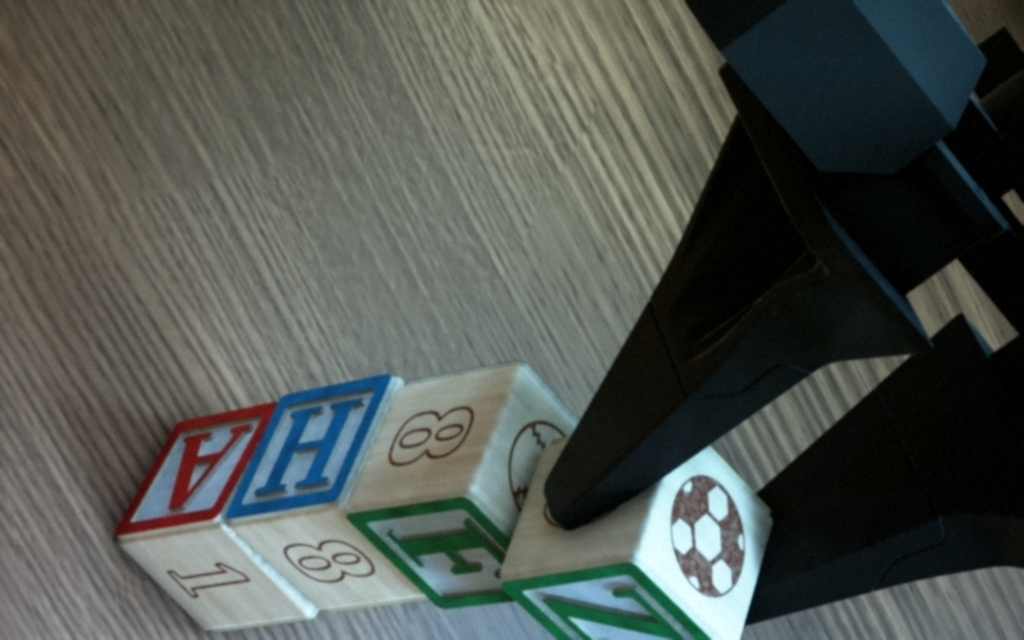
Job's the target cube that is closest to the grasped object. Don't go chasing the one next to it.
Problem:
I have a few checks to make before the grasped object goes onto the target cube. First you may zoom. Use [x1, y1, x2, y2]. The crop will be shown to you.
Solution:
[340, 230, 750, 640]
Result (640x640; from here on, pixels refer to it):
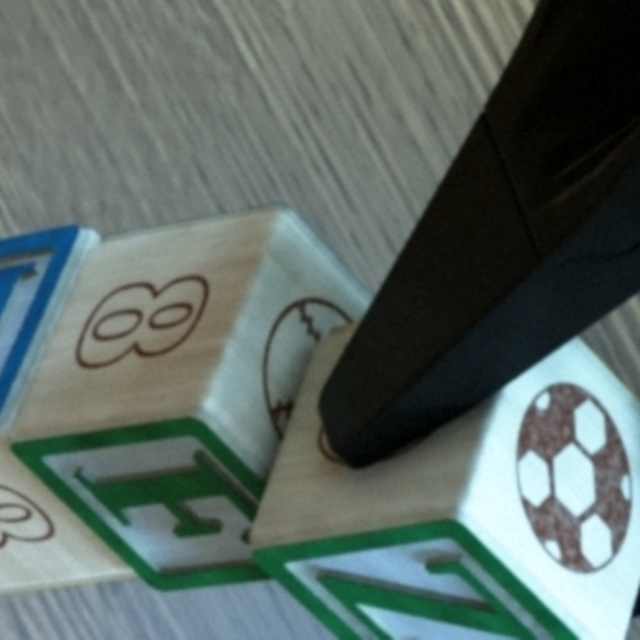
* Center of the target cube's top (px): (321, 384)
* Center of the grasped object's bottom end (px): (359, 513)
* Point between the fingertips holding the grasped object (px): (428, 528)
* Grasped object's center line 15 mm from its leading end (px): (466, 496)
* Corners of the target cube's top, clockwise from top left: (285, 196), (437, 358), (357, 574), (197, 413)
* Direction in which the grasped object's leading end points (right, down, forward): [-0.75, 0.18, 0.63]
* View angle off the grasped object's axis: 51°
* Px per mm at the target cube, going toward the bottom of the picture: 9.1

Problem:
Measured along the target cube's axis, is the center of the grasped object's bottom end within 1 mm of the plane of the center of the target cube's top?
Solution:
Yes
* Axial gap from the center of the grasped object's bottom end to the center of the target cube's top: 1 mm
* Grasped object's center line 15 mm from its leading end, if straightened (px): (466, 498)
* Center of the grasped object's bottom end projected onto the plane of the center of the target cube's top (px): (352, 514)

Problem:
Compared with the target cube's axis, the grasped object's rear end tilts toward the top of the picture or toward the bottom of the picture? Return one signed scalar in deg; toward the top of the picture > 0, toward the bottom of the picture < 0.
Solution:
1

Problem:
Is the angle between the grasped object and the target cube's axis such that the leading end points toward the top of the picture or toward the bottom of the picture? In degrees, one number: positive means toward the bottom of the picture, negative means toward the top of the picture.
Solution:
1

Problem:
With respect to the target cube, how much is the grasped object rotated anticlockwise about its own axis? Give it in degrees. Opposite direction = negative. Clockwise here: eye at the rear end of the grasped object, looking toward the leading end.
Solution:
1

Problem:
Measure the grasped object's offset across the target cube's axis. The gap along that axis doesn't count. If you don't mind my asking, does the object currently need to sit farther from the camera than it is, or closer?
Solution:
closer

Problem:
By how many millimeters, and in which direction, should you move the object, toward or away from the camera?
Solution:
2 mm toward the camera

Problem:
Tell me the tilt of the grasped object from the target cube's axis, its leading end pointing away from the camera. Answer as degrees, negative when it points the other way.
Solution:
0
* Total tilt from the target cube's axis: 1°
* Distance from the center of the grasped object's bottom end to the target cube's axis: 15 mm
